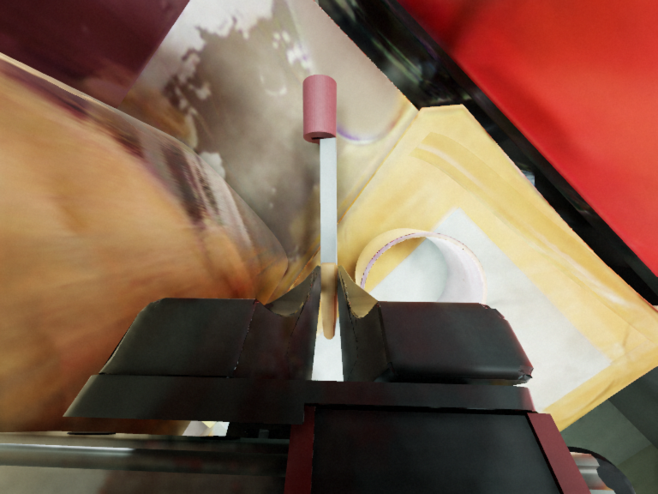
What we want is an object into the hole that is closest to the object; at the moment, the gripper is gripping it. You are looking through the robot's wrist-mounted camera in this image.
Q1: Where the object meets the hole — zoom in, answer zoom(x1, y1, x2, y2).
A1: zoom(290, 110, 390, 210)
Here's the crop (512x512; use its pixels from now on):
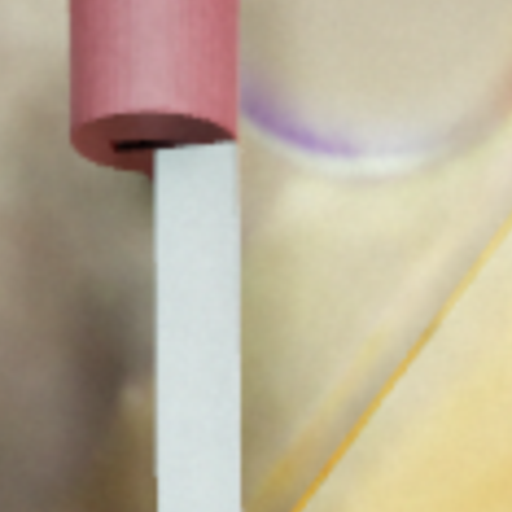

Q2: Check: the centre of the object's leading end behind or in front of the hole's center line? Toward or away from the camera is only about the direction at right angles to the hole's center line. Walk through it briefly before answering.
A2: Leading end at (196, 149), hole at (154, 144)
Gap along the axis ≈ 2.2 mm
Pushed straight in, it lands at (197, 132)
Its miss has a component of 13.3 px toward the viewer
Scale that way ≈ 2.65 px/mm
Offset = 13.3 / 2.65 = 5.0 mm
Answer: In front

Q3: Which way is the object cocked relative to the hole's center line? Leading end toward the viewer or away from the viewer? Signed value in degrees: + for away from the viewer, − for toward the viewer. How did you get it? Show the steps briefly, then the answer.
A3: If it were straight, the object would be seen about 71° from end-on
It's seen about 61° from end-on
Its tail end leans 71 - 61 = 10° toward the viewer, so its leading end points away from the viewer
Answer: 10

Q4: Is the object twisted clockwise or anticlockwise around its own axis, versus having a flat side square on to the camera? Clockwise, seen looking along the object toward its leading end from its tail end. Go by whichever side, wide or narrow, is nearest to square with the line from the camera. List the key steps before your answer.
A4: Across its leading end, its midline runs from (156, 153) to (237, 145)
Square to the camera, that would run from (155, 149) to (238, 149)
So it's rolled about 10° anticlockwise
Answer: Anticlockwise

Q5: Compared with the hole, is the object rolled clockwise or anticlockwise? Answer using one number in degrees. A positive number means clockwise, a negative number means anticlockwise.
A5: -1
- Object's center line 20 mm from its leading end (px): (197, 289)
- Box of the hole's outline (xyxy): [107, 137, 199, 151]
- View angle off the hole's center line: 71 degrees
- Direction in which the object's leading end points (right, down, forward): [0.00, -1.00, 0.03]
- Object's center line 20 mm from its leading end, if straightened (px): (195, 296)
